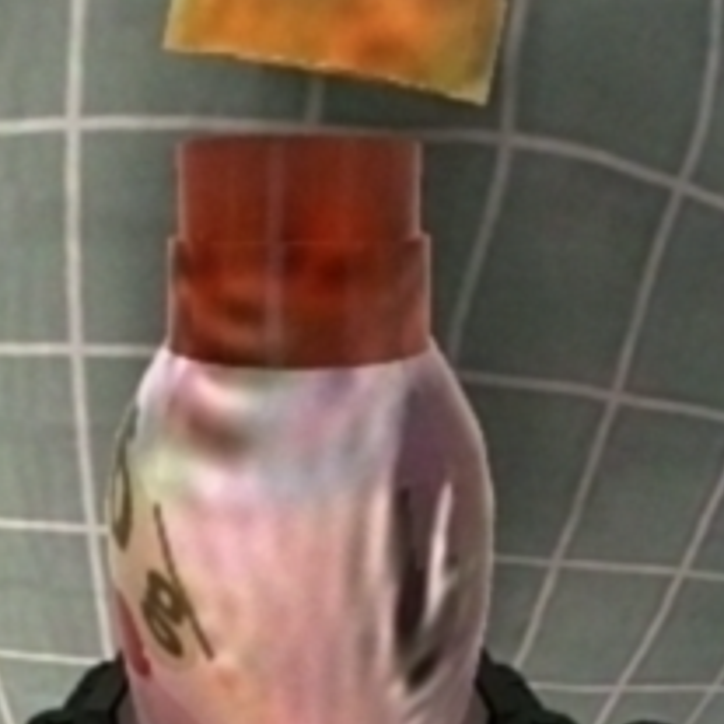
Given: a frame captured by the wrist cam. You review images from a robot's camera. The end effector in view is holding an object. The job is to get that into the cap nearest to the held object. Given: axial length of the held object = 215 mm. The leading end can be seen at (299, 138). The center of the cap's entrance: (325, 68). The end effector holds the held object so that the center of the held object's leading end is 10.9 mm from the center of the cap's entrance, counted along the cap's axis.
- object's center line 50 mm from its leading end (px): (302, 454)
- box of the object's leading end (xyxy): [177, 129, 419, 145]
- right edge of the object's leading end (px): (419, 140)
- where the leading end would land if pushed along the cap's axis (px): (311, 67)

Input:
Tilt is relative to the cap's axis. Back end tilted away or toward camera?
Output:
toward

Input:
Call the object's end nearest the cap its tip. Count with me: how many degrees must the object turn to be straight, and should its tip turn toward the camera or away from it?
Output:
8 degrees, toward the camera.

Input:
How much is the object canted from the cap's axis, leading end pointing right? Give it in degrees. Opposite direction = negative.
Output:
-10

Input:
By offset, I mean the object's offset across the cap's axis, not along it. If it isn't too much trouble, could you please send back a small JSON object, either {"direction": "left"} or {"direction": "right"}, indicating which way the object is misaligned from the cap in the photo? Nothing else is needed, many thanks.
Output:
{"direction": "left"}

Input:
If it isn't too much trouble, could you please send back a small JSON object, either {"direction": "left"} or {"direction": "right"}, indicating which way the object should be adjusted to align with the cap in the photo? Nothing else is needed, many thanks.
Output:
{"direction": "right"}
